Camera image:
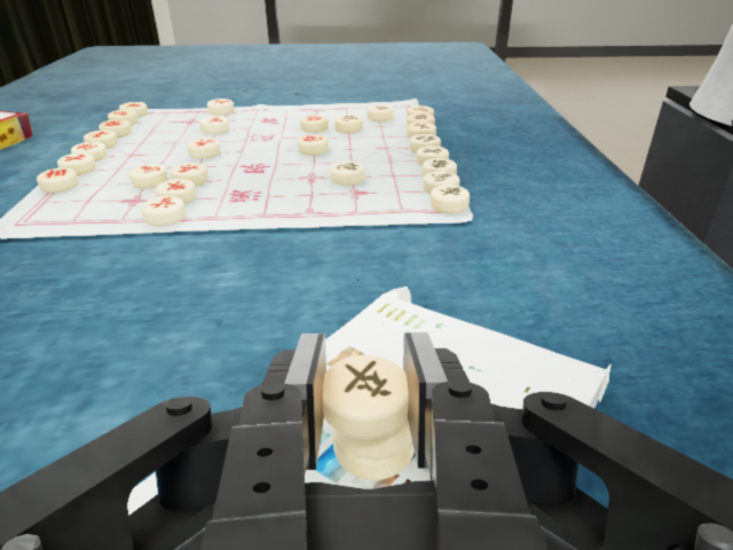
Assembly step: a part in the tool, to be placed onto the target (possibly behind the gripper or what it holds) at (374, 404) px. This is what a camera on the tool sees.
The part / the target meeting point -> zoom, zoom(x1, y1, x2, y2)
zoom(250, 310, 470, 530)
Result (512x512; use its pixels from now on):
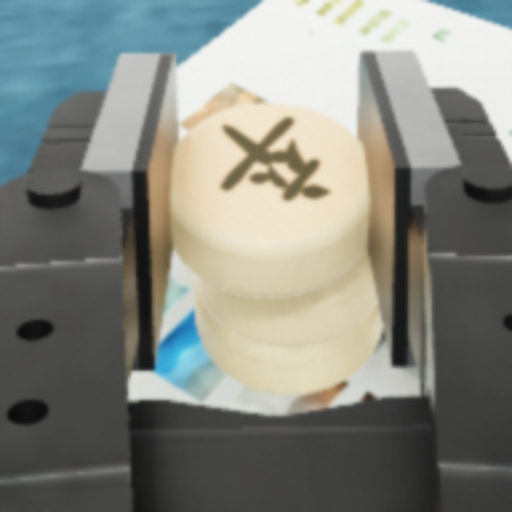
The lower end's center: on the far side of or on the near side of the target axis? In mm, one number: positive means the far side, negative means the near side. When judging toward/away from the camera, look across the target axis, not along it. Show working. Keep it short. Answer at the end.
Lower end at (269, 224), target at (289, 219)
Gap along the axis ≈ 2.2 mm
Pushed straight on, it lands at (269, 236)
Its miss has a component of 17.3 px to the near side
Scale that way ≈ 5.98 px/mm
Offset = 17.3 / 5.98 = 2.9 mm
Final answer: -2.9
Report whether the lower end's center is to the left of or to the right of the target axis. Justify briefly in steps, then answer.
Lower end at (269, 224), target at (289, 219)
Gap along the axis ≈ 2.2 mm
Pushed straight on, it lands at (269, 236)
Its miss has a component of 20.2 px left
Scale that way ≈ 7.91 px/mm
Offset = 20.2 / 7.91 = 2.6 mm
Final answer: left
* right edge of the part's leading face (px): (371, 224)
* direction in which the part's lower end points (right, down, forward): [0.00, 0.85, 0.53]
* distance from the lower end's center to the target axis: 3.9 mm
